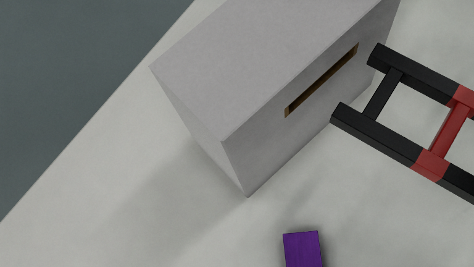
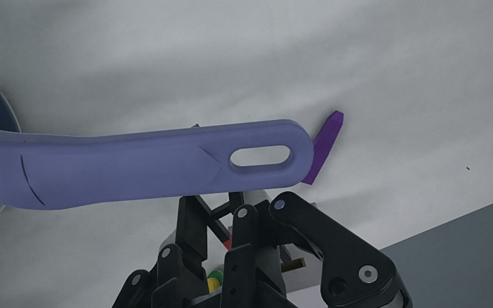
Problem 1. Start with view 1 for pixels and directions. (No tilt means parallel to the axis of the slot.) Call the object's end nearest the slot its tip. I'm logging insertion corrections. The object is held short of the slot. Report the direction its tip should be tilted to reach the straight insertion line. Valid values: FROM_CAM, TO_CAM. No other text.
FROM_CAM
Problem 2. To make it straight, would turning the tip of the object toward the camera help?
No
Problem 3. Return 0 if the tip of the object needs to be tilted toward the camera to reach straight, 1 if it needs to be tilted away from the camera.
1
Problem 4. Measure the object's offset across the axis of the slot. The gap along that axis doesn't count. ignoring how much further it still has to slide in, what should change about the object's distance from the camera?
make it farther
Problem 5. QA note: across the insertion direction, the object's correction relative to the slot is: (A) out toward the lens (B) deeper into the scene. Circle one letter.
B
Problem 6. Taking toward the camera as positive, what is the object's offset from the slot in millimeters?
2 mm
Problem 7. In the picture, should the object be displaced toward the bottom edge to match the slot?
Yes
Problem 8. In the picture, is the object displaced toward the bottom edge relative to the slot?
No
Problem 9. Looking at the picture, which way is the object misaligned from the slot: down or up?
Up
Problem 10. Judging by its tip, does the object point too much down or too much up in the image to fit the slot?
down
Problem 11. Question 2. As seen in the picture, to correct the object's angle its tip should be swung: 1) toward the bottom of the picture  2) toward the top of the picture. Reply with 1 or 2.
2
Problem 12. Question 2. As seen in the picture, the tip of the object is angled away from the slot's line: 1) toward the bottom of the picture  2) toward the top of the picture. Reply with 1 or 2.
1
